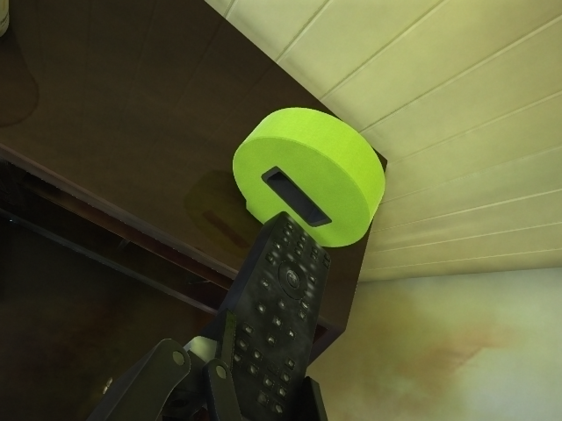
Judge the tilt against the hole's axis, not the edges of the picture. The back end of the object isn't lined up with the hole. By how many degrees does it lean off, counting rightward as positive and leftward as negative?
+6°

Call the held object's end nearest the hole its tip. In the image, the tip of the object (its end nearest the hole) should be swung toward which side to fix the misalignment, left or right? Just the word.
right

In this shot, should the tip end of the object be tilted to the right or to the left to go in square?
It should be tilted to the right.

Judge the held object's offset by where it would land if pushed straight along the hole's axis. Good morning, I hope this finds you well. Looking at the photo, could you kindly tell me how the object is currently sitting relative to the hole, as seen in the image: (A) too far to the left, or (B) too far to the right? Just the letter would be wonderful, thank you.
B

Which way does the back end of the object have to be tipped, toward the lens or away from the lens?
Away from the lens

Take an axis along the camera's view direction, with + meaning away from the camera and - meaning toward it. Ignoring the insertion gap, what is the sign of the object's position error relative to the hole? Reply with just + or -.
-
